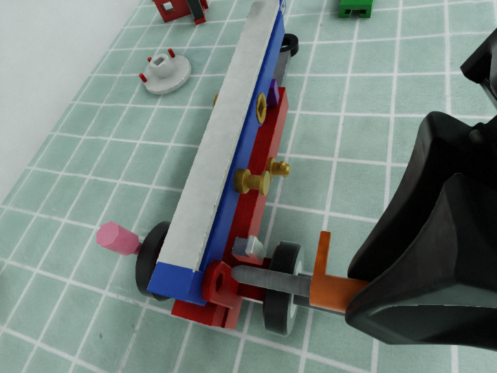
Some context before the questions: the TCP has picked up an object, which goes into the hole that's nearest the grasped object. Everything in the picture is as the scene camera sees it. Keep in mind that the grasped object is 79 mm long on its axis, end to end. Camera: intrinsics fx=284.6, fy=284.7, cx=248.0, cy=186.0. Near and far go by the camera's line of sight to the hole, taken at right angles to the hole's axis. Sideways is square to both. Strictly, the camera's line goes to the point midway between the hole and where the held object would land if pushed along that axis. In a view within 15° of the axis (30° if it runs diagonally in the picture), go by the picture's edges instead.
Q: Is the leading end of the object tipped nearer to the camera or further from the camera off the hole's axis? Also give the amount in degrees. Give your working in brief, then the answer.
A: If it were straight, the object would be seen about 71° from end-on
It's seen about 69° from end-on
Its tail end leans 71 - 69 = 2° nearer to the camera, so its leading end points further from the camera
=> further, 2°
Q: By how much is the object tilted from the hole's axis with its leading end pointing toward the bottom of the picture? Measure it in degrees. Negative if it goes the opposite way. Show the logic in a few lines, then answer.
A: Leading end at (232, 272)
50 mm back along its center line: (342, 294)
If it were straight, that would be at (342, 296)
The difference has a component of 1.9 px toward the top of the picture
At about 2.51 px/mm, that's 1.9 / 2.51 = 0.8 mm
Its tail end leans asin(0.8 / 50) = 1° that way, so its leading end points toward the bottom of the picture
=> 1
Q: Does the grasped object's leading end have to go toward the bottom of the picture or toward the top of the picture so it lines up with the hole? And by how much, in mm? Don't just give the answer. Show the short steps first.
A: Leading end at (232, 272), hole at (220, 282)
Gap along the axis ≈ 5.5 mm
Pushed straight in, it lands at (222, 269)
Its miss has a component of 12.8 px toward the top of the picture
Scale that way ≈ 2.18 px/mm
Offset = 12.8 / 2.18 = 5.9 mm
=> down, 5.9 mm
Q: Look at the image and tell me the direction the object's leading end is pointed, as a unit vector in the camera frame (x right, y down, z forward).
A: [-0.94, -0.08, 0.34]
